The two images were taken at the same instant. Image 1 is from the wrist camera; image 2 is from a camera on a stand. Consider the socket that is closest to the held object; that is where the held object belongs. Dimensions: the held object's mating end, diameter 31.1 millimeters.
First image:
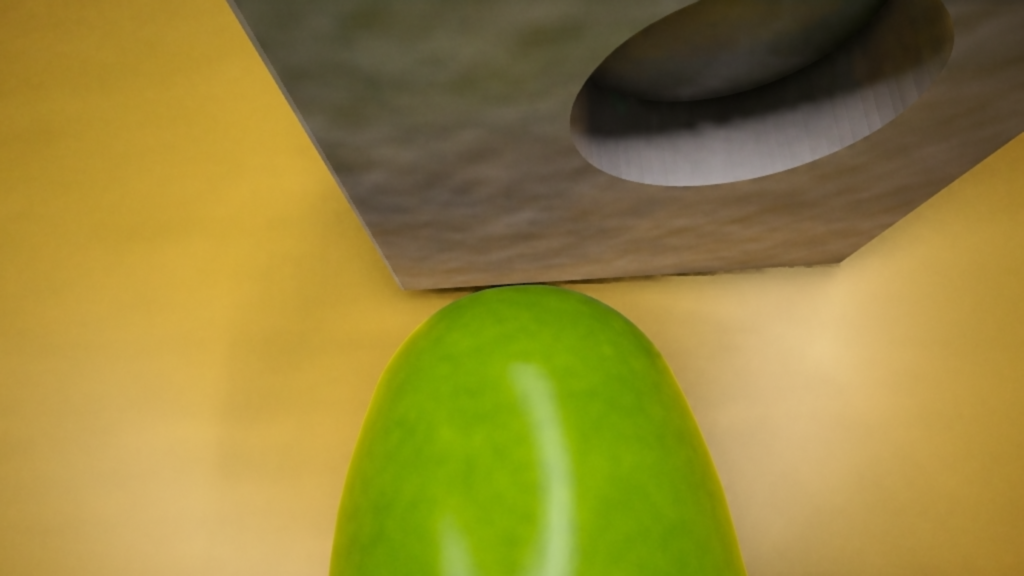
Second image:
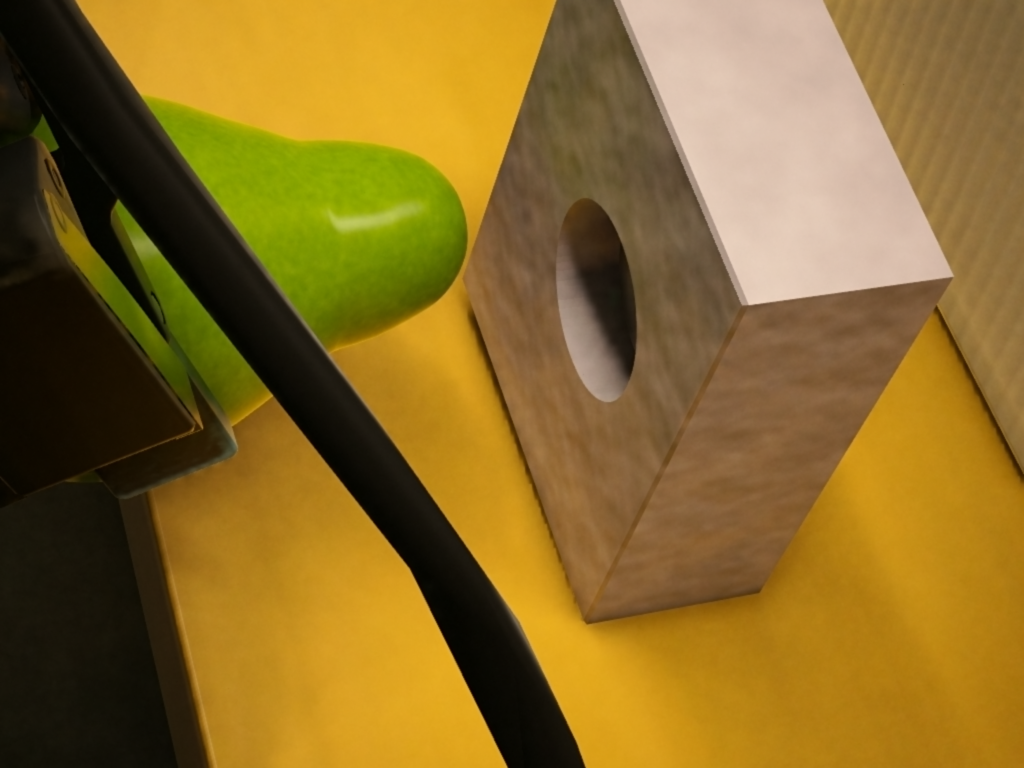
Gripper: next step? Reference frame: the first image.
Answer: Swing the held object's rear end 5° nearer to the camera, pivoting on its leading end. Shift the held object 25 mm to the right. Then slide it straight in.

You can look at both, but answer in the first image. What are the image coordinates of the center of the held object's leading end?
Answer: (518,293)

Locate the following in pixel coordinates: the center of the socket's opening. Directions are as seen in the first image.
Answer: (745,106)

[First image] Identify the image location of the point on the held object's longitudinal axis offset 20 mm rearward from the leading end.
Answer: (530,499)

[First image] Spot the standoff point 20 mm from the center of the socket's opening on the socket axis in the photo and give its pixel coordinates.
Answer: (782,296)

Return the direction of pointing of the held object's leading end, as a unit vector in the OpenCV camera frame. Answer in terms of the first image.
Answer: [-0.06, -0.97, 0.21]

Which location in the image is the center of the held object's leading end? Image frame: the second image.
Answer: (460,221)

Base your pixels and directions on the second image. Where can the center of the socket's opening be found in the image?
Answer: (594,300)

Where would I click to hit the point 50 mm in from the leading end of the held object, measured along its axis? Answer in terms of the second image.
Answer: (184,268)

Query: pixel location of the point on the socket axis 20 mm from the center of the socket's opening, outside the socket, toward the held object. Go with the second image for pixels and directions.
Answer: (487,314)

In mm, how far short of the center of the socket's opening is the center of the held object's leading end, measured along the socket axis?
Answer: 16 mm

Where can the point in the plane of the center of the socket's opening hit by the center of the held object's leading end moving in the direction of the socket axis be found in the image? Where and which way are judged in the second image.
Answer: (545,211)

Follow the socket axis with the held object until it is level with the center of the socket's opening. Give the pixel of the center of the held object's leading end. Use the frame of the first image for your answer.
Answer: (508,149)

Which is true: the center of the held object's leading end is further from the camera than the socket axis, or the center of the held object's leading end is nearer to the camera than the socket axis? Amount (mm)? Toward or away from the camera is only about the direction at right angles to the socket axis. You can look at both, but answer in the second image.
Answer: Further, 18 mm
